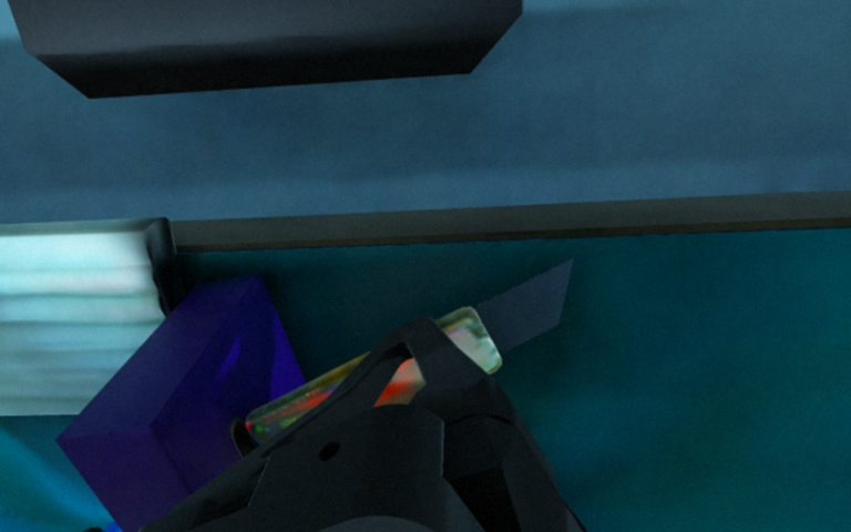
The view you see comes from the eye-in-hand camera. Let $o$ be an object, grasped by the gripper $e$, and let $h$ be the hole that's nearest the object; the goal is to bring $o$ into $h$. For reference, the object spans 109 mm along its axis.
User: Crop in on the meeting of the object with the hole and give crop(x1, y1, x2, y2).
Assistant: crop(190, 152, 570, 532)
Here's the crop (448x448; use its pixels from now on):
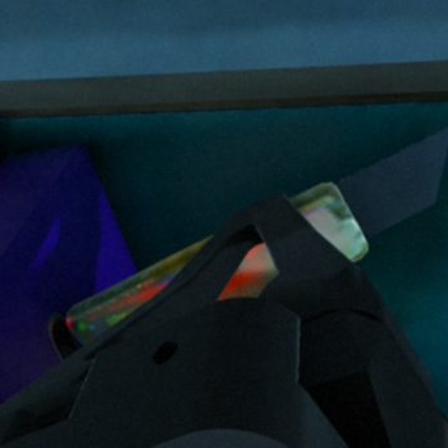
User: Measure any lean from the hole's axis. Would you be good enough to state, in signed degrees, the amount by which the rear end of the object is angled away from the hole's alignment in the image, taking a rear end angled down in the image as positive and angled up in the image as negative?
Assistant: -17°
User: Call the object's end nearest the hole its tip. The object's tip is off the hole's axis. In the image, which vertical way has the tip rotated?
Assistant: Down
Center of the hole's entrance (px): (72, 357)
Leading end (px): (89, 344)
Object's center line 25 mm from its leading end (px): (171, 304)
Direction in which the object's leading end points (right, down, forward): [-0.89, 0.46, 0.10]
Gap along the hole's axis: 5 mm
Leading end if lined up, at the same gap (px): (90, 355)
